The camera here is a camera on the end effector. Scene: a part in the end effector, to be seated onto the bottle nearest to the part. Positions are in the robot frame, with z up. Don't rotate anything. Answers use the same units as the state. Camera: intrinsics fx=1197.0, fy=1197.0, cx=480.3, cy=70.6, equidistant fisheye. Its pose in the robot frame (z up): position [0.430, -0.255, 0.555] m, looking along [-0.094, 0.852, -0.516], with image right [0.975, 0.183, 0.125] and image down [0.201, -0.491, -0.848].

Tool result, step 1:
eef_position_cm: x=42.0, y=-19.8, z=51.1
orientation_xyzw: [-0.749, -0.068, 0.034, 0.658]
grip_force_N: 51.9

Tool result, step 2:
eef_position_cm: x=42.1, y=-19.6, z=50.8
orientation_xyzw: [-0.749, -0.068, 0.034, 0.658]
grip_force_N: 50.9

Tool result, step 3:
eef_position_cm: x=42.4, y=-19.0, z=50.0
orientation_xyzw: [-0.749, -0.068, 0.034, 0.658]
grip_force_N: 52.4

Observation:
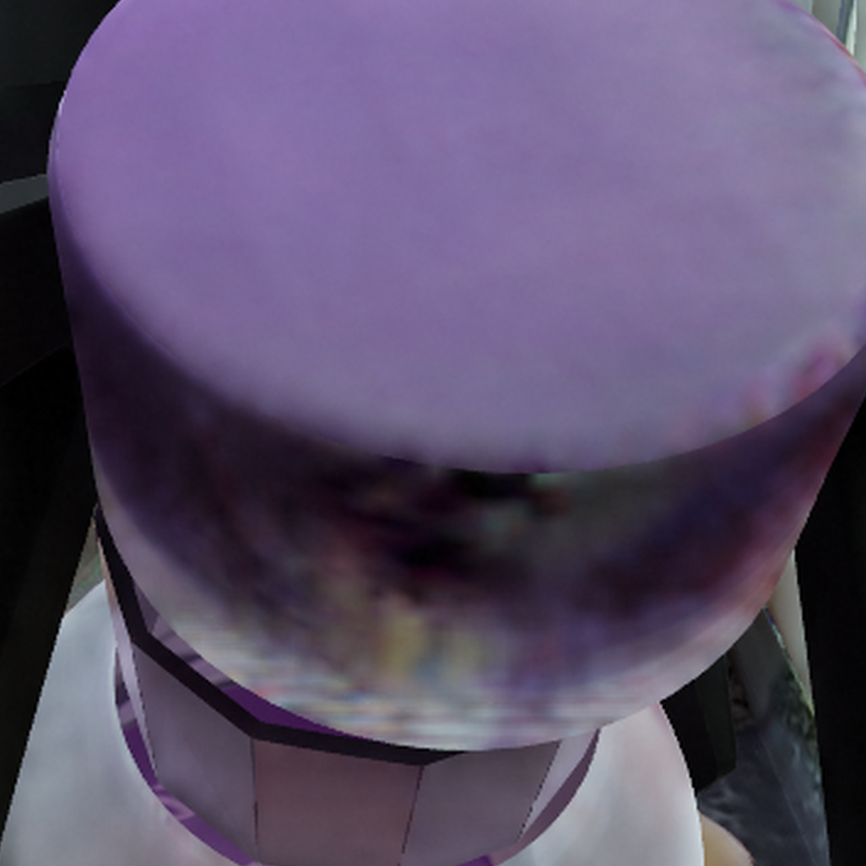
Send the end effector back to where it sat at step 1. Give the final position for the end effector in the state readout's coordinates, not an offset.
x=42.0, y=-19.8, z=51.1
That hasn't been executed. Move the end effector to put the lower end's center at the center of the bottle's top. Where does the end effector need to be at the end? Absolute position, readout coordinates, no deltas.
x=42.0, y=-19.0, z=48.8
